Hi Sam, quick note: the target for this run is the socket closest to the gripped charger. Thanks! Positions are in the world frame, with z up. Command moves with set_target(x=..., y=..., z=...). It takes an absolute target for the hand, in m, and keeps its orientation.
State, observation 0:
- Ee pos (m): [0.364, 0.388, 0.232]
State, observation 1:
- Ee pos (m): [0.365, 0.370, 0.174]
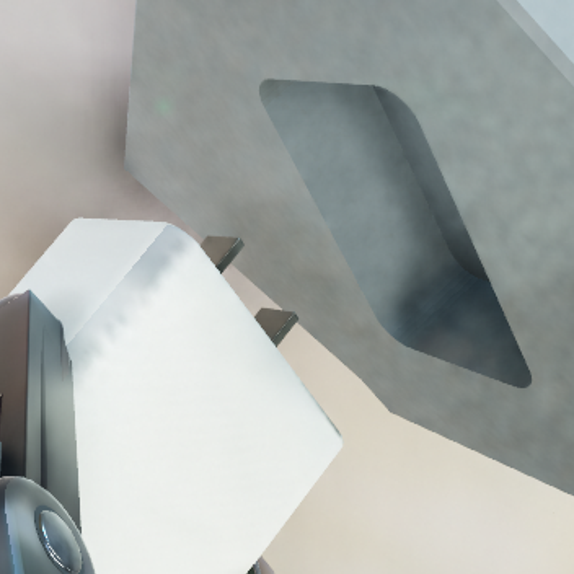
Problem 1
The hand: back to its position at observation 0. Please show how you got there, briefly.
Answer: Now at [0.365, 0.370, 0.174]
Move by [-0.001, 0.018, 0.058]
x: 0.365 - 0.001 = 0.364
y: 0.370 + 0.018 = 0.388
z: 0.174 + 0.058 = 0.232
Answer: set_target(x=0.364, y=0.388, z=0.232)
